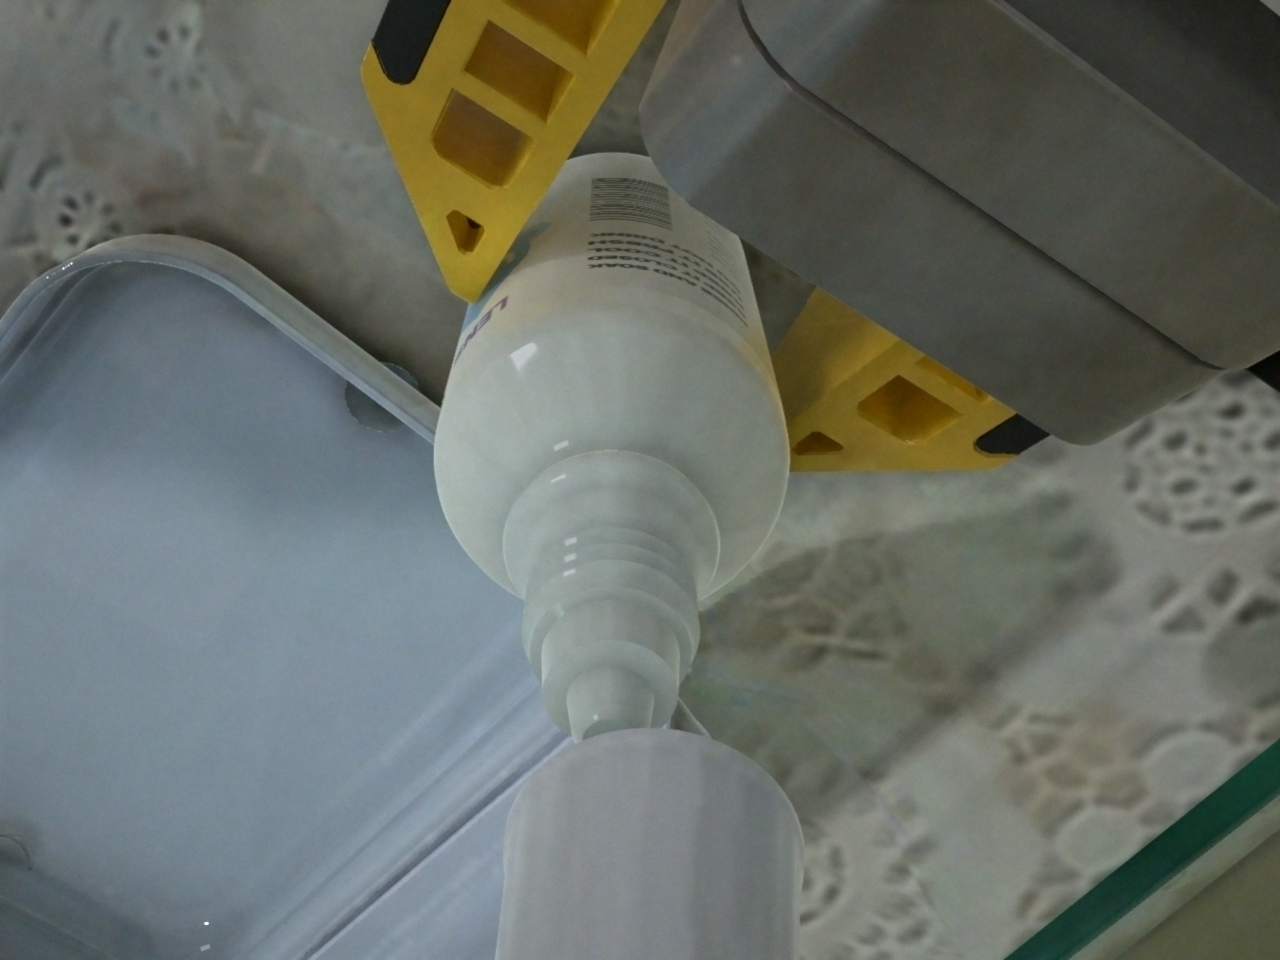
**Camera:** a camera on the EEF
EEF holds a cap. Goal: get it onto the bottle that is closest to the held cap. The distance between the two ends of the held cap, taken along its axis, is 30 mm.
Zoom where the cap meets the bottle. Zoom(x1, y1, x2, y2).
zoom(380, 450, 890, 960)
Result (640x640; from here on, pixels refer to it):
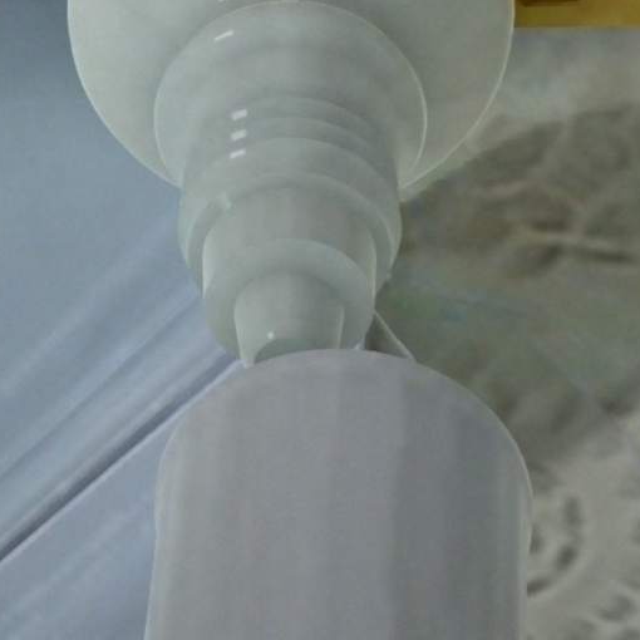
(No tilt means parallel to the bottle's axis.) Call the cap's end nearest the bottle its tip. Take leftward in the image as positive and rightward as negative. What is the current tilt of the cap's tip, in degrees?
-3.1°
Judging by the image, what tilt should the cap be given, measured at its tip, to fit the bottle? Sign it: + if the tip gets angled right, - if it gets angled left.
-3.1°
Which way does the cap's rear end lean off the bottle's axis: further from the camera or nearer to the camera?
nearer
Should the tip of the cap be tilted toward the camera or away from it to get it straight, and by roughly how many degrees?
Toward the camera, 6.0°
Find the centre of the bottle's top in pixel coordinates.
[288, 364]
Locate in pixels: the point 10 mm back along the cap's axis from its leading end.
[336, 610]
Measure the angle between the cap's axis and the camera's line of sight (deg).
39.2
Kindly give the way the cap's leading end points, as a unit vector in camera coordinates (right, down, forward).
[0.05, -0.39, 0.92]
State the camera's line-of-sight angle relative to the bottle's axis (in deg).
40.6
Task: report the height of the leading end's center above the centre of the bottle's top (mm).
11.4
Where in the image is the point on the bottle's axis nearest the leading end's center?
[285, 479]
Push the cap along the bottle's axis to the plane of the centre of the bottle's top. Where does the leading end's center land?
[341, 385]
